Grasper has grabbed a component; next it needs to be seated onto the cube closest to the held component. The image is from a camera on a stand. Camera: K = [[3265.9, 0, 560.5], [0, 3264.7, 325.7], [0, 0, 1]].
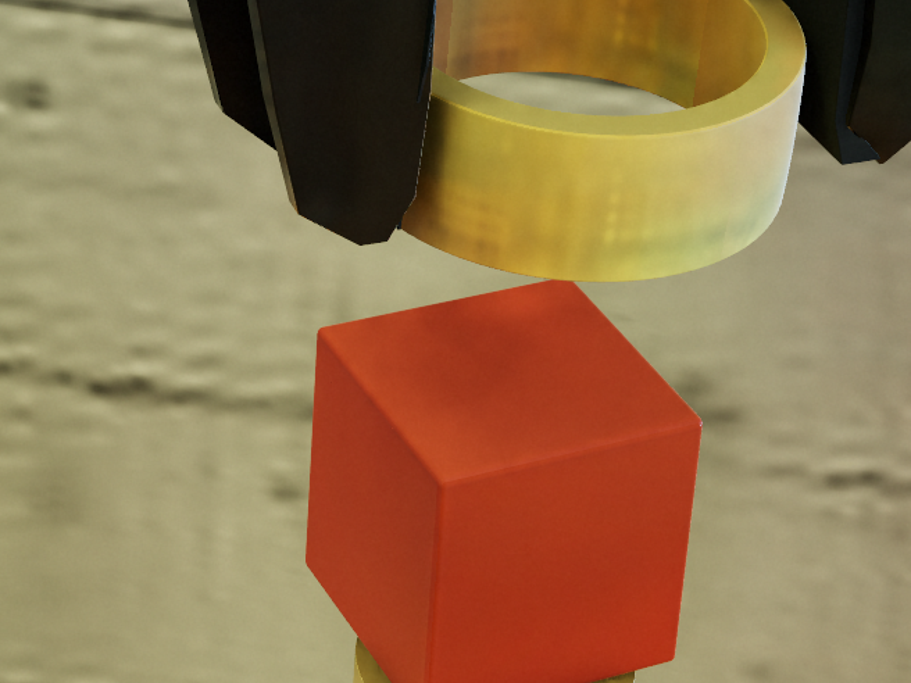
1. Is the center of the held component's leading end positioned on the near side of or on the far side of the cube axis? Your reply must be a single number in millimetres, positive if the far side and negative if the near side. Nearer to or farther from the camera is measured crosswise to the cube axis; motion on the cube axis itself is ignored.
-11.8
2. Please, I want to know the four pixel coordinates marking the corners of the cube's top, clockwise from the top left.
(313, 323), (569, 271), (708, 420), (439, 482)
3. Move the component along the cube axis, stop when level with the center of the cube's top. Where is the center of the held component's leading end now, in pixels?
(536, 441)
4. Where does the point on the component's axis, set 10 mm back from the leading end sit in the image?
(575, 67)
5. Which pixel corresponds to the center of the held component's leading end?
(563, 162)
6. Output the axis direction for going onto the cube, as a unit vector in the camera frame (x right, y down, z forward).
[-0.08, 0.84, 0.54]
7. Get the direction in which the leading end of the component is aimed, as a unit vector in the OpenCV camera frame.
[-0.11, 0.83, 0.55]
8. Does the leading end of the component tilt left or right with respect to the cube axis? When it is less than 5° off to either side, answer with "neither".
neither
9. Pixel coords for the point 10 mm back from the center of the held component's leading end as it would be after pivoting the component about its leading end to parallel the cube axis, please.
(573, 66)
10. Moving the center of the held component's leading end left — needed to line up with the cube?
Yes
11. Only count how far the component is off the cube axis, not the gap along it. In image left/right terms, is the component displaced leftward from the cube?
No
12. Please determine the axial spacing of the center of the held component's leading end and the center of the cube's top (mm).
31.3 mm
